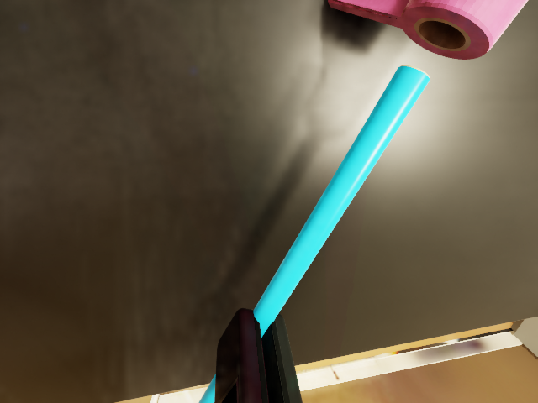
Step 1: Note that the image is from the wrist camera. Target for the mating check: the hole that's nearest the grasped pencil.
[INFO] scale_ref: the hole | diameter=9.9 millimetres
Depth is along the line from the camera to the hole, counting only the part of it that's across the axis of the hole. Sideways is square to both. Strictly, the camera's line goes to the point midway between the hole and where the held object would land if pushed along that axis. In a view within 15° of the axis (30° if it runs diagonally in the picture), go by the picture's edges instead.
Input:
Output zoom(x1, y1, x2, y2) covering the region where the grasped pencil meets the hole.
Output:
zoom(298, 0, 538, 240)
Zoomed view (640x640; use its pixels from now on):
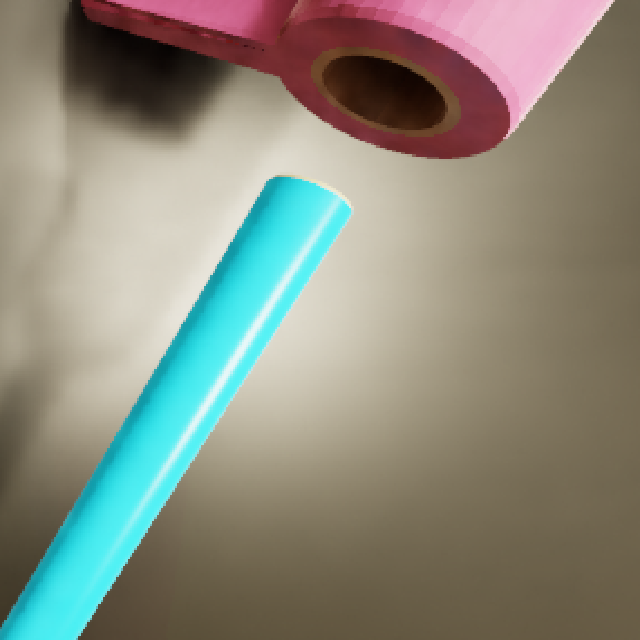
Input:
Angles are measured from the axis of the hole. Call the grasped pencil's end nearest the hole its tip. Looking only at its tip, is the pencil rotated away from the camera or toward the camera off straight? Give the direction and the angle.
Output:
Away from the camera, 2°
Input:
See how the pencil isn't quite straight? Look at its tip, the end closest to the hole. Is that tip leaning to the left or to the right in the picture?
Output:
Left
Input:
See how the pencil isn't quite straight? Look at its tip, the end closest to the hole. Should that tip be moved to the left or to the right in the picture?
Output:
Right
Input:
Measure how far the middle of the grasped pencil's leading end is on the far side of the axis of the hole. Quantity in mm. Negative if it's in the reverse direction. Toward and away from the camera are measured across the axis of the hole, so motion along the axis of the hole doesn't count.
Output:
-1.9
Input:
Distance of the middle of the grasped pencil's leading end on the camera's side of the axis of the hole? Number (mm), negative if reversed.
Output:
1.9
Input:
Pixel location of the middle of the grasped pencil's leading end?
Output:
[310, 194]
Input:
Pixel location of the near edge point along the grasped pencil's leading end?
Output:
[320, 179]
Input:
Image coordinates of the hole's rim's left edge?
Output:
[323, 68]
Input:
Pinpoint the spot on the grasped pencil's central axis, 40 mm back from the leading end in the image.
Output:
[65, 589]
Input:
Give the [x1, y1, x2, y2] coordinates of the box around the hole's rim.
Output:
[322, 55, 447, 129]
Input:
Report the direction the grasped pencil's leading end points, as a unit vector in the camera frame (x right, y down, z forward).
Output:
[0.43, -0.84, -0.32]
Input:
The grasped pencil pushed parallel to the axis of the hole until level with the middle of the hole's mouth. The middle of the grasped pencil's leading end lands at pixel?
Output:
[386, 82]
